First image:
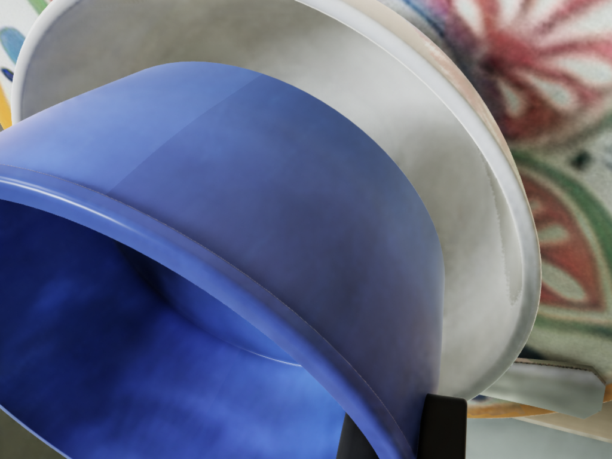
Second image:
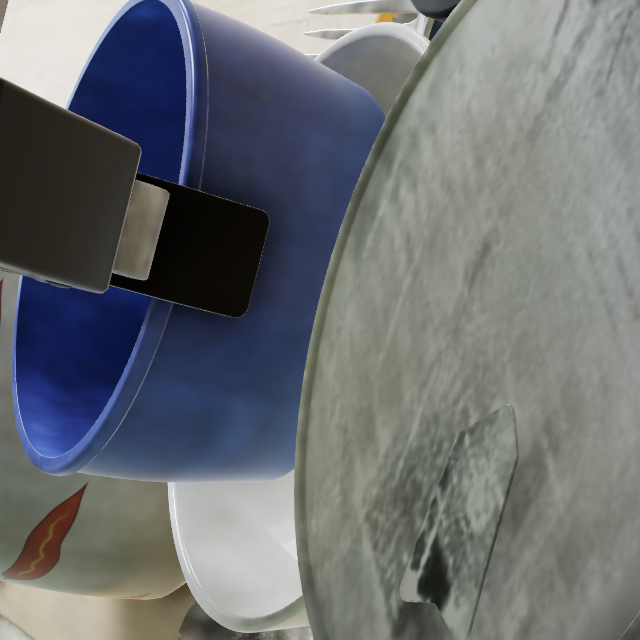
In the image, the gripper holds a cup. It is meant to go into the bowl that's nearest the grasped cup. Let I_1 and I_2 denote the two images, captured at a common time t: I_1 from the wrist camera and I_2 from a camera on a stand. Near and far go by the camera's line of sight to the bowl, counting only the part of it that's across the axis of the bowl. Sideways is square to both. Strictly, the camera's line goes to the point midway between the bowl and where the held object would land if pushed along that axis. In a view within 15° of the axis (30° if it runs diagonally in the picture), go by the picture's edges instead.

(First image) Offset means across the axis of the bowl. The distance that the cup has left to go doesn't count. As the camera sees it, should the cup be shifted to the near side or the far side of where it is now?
the far side
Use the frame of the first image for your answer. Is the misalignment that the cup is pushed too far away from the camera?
No
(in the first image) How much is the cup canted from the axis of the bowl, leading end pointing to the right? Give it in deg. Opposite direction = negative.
-1
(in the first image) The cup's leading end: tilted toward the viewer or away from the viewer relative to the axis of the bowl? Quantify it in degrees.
1 degree toward
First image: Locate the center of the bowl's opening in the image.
[247, 247]
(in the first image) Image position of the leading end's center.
[253, 239]
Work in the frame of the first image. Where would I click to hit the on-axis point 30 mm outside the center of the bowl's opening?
[188, 333]
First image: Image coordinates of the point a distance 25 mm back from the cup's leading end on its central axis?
[202, 315]
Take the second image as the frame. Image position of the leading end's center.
[300, 281]
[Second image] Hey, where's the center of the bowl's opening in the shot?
[300, 320]
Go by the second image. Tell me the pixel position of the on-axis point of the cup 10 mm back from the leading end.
[261, 271]
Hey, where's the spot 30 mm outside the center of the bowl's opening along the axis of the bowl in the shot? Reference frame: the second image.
[182, 289]
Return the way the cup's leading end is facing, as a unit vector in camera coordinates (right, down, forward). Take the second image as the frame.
[0.89, 0.22, 0.40]
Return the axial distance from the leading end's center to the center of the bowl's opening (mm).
5
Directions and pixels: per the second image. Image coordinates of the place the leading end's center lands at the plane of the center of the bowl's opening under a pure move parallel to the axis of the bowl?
[319, 286]
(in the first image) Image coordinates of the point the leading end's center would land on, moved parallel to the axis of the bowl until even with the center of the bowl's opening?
[262, 226]
